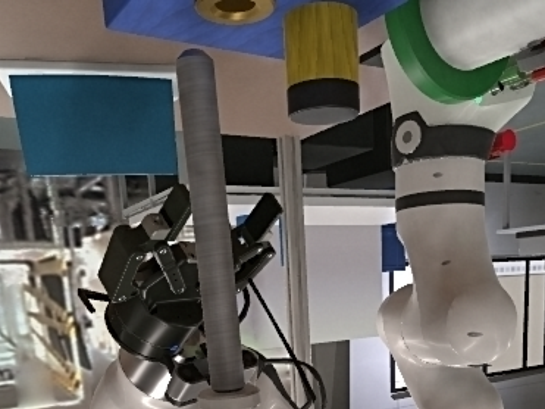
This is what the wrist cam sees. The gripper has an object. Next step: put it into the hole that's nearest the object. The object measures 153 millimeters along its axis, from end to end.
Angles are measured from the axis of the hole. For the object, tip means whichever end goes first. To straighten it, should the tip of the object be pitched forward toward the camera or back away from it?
The tip should be pitched back away from the camera.

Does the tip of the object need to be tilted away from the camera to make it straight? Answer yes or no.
yes

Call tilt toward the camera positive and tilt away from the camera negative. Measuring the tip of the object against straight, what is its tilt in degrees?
+2°

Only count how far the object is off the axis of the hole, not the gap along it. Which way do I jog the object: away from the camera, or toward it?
away

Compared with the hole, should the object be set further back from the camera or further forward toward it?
Further back

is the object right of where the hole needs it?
no
